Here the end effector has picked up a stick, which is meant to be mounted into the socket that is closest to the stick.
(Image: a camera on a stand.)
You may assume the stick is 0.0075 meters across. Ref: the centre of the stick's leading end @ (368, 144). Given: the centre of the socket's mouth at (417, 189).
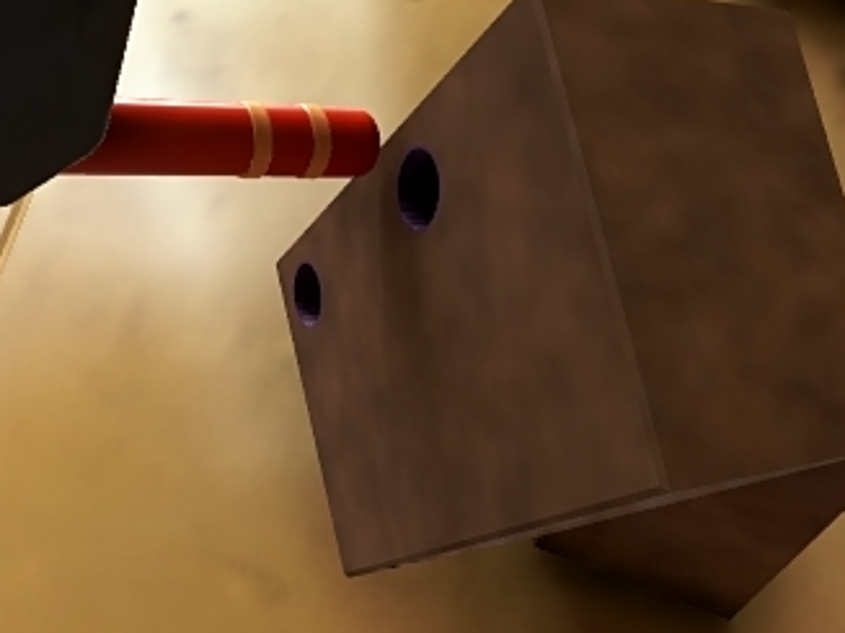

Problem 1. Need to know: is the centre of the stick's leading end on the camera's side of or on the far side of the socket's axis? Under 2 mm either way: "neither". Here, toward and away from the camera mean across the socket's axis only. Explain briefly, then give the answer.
Leading end at (368, 144), socket at (417, 189)
Gap along the axis ≈ 2.0 mm
Pushed straight in, it lands at (383, 144)
Its miss has a component of 34.8 px away from the camera
Scale that way ≈ 4.68 px/mm
Offset = 34.8 / 4.68 = 7.4 mm
Final answer: Far side
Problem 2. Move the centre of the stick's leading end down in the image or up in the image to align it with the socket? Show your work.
Leading end at (368, 144), socket at (417, 189)
Gap along the axis ≈ 2.0 mm
Pushed straight in, it lands at (383, 144)
Its miss has a component of 44.6 px up in the image
Scale that way ≈ 9.55 px/mm
Offset = 44.6 / 9.55 = 4.7 mm
Final answer: Down
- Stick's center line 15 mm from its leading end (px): (244, 140)
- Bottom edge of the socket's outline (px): (417, 229)
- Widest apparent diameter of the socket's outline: 82 px
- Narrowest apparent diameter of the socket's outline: 42 px
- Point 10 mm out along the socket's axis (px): (334, 189)
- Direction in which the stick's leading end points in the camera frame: [0.84, -0.15, 0.52]
